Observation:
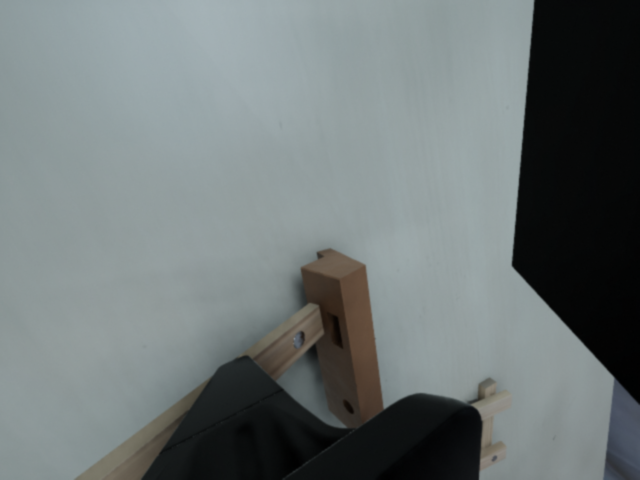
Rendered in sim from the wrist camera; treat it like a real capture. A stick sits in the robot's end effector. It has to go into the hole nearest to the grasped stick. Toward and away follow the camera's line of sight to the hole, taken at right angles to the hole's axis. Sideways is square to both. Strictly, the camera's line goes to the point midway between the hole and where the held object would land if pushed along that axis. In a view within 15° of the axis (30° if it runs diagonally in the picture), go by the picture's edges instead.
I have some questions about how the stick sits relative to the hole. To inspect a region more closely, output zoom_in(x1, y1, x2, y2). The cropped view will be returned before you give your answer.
zoom_in(190, 240, 360, 410)
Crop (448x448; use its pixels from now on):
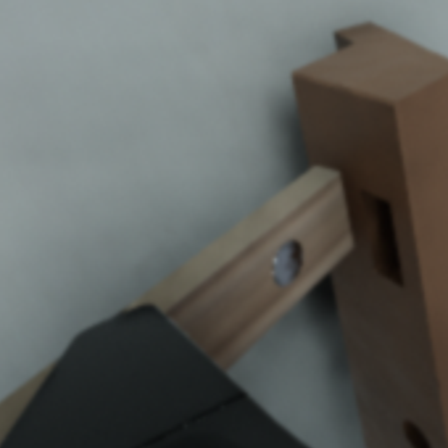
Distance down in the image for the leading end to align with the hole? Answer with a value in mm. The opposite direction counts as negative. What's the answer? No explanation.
10.3
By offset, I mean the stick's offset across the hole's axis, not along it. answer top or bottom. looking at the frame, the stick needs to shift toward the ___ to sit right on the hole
bottom
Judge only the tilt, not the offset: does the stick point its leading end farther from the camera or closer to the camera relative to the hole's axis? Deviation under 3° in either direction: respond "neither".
farther
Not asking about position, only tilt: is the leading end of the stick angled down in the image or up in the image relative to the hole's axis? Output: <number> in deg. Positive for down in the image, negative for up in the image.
-7
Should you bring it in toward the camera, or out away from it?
In toward the camera
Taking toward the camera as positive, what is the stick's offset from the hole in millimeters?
-6.7 mm
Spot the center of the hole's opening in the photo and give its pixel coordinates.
(382, 238)
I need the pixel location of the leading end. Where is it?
(335, 205)
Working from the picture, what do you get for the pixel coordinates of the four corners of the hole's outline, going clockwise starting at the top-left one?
(360, 188), (390, 202), (404, 288), (375, 271)
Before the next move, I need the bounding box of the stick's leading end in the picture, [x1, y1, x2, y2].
[315, 164, 355, 246]
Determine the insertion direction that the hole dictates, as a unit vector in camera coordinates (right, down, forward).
[0.74, -0.28, 0.61]
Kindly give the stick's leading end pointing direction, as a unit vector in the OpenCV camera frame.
[0.61, -0.28, 0.74]
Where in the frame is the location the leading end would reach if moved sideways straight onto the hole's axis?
(376, 242)
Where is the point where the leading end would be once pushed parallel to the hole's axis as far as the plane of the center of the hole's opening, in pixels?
(340, 202)
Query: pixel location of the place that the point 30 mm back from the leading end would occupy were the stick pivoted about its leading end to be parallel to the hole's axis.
(208, 287)
